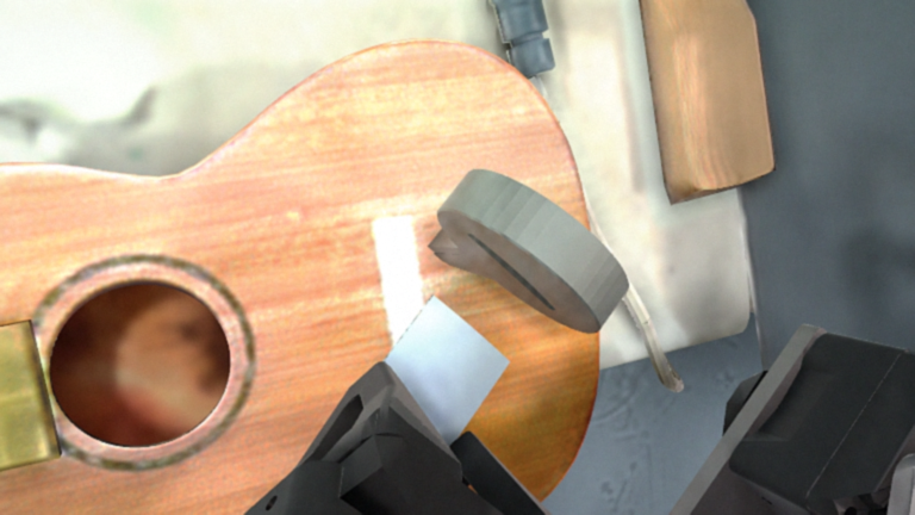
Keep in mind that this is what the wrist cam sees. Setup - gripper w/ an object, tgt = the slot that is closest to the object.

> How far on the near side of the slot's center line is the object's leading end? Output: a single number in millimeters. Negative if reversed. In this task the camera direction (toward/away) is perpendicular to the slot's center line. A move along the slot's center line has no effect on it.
-6.1

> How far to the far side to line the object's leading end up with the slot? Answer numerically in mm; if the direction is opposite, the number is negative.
-6.1

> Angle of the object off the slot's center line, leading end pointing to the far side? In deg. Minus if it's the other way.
+4.2

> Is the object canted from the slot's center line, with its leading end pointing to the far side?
yes

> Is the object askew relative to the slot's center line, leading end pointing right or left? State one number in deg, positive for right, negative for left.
-0.9

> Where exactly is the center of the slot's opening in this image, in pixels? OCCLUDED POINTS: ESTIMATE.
(514, 273)

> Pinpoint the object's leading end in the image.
(472, 329)

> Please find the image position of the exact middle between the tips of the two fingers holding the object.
(413, 411)

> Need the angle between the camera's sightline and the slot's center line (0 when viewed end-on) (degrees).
78.0

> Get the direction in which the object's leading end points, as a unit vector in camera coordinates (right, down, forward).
[0.58, -0.77, 0.25]

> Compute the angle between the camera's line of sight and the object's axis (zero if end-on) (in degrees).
79.5

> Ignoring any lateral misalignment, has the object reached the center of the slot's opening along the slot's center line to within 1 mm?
no

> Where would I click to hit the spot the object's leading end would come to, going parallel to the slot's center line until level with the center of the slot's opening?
(512, 276)

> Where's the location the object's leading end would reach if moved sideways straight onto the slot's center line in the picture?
(474, 327)

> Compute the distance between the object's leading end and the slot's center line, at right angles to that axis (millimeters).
6.1
